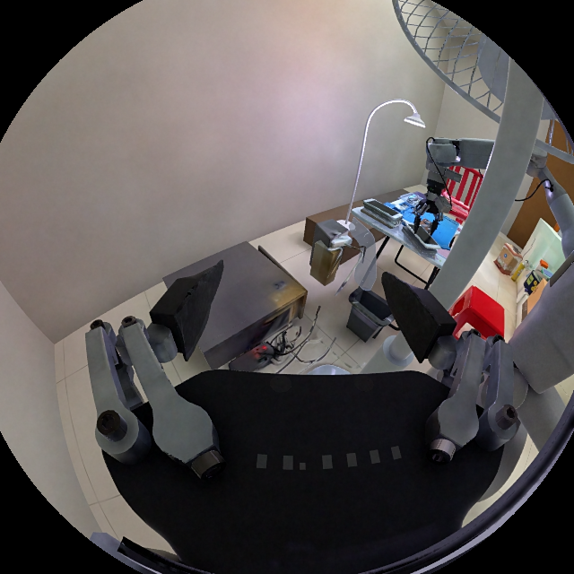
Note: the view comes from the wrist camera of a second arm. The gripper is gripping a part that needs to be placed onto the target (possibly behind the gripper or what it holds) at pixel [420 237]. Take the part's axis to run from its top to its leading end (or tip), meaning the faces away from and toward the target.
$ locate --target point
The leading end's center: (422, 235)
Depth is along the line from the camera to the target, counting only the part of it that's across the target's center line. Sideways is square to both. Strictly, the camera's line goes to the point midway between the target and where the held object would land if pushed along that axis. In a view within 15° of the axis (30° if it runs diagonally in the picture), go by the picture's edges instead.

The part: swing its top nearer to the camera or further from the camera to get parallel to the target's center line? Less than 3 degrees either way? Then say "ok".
ok
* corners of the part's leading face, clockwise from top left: (403, 223), (419, 225), (441, 249), (425, 248)
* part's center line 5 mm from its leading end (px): (422, 234)

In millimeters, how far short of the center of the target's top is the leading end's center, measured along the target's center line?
Unclear at this size: roughly 0 to 76 mm. A closer look would help.
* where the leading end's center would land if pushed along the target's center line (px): (420, 238)
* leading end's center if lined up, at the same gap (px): (421, 234)
